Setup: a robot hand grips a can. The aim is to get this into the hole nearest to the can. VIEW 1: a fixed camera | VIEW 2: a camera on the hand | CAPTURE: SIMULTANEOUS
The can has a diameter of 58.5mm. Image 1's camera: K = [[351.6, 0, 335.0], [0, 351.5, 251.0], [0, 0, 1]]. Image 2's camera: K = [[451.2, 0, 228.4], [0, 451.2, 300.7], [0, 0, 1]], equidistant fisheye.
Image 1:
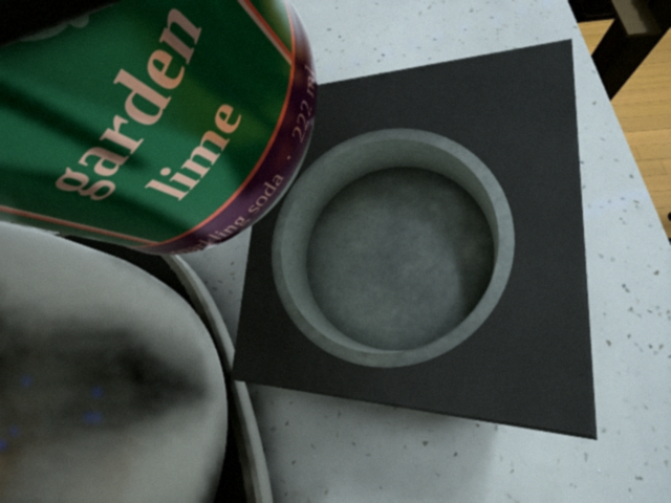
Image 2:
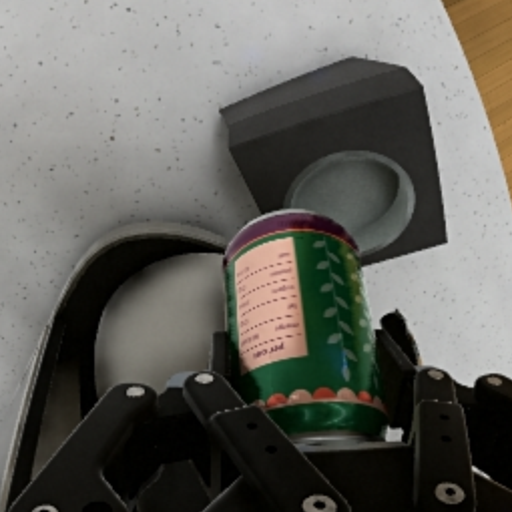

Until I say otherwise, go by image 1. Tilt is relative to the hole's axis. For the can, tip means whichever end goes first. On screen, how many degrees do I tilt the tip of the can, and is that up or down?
5°, down

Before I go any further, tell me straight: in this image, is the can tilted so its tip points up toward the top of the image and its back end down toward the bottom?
Yes

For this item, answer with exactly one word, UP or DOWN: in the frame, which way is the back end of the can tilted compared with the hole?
DOWN

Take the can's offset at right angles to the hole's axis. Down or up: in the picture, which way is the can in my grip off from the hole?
up

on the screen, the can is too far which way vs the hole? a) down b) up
b

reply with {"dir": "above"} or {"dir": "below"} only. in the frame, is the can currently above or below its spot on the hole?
{"dir": "above"}

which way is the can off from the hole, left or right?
left

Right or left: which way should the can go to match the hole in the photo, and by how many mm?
Right, 28.6 mm

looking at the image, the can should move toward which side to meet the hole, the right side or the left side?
the right side
